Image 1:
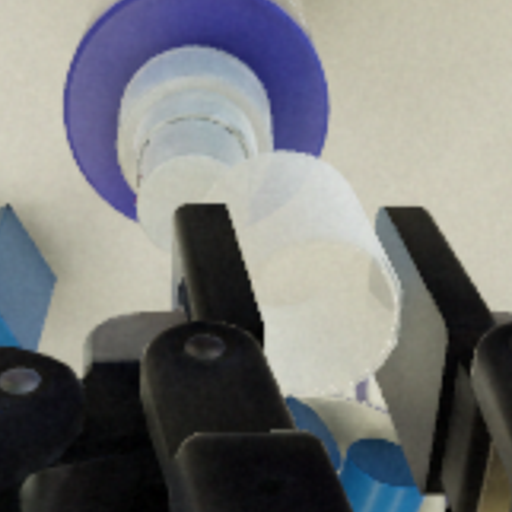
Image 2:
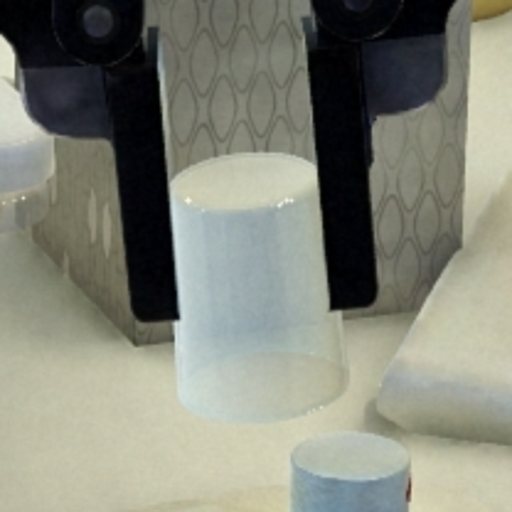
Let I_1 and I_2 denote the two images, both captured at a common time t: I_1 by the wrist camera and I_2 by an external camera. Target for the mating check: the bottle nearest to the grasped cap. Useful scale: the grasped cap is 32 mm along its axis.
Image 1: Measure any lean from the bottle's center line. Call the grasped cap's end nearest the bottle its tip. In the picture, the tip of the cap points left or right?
left

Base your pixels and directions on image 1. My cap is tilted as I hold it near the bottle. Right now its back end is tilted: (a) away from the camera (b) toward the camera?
b

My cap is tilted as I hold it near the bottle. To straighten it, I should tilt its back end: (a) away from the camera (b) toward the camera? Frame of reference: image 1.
a

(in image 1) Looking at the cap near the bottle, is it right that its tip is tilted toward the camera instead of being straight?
No

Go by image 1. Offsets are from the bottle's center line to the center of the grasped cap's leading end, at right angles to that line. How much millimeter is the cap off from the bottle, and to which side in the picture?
12.7 mm to the right

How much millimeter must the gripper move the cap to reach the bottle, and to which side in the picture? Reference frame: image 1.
12.7 mm to the left

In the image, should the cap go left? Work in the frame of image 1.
Yes
